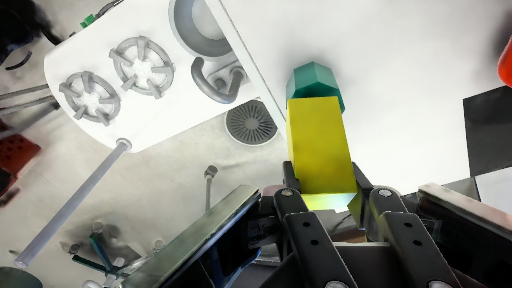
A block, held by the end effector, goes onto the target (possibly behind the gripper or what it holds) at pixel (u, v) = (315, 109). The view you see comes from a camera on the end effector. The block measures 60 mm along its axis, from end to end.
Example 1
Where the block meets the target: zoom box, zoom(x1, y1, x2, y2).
zoom(170, 0, 380, 210)
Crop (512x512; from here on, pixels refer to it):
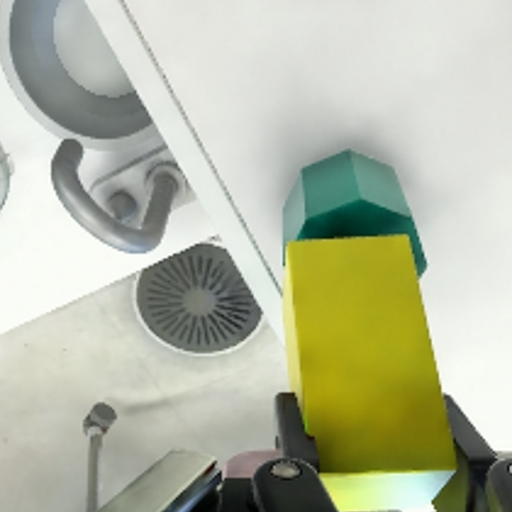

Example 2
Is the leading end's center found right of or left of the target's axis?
Left

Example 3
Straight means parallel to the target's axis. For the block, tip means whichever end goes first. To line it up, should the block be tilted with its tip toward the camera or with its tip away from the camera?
Tilt it 26° with its tip away from the camera.

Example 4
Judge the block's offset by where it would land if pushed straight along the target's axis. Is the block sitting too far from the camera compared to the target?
No

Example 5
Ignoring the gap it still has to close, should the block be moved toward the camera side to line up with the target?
No

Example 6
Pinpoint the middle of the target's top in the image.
[355, 267]

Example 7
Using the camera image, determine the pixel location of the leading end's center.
[340, 271]

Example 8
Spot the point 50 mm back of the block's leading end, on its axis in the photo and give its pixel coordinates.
[367, 452]

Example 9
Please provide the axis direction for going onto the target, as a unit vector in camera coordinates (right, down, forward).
[0.08, -0.58, 0.81]

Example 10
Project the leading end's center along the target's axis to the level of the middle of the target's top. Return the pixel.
[337, 251]

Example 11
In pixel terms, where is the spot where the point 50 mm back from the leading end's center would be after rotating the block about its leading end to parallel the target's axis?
[359, 392]

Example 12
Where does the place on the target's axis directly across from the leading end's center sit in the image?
[359, 287]
